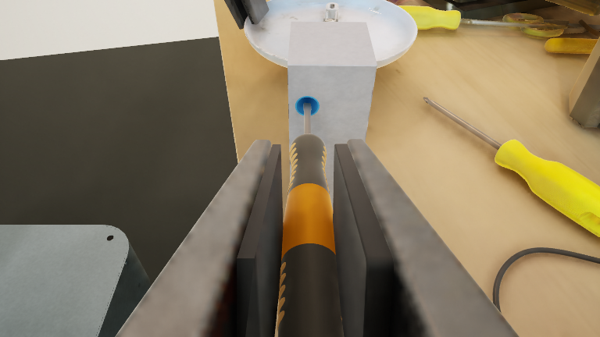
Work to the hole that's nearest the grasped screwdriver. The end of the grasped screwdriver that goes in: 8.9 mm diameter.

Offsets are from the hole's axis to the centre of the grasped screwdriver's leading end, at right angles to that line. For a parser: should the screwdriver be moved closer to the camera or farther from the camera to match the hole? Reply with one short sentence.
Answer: It should be moved farther from the camera.
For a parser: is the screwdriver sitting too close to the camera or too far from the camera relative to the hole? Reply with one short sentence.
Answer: It is too close to the camera.
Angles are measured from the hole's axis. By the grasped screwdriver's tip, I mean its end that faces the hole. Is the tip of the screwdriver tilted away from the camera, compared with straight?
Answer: Yes
